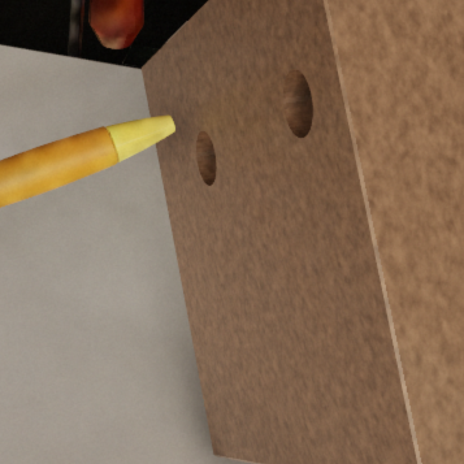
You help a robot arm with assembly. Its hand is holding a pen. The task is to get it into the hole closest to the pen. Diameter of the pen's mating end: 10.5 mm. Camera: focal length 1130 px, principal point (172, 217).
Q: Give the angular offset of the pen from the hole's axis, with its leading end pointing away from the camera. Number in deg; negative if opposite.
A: -8
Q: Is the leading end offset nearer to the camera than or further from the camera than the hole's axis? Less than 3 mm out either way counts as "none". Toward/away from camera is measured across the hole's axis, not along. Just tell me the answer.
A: Further
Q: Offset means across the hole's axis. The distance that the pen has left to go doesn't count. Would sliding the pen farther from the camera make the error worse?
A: Yes
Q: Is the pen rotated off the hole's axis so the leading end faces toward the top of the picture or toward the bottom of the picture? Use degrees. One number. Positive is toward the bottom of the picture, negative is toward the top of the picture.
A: -12
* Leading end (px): (172, 122)
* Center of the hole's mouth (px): (206, 158)
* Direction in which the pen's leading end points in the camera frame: [0.93, -0.34, 0.16]
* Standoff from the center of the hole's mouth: 5.0 mm
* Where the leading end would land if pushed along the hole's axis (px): (192, 120)
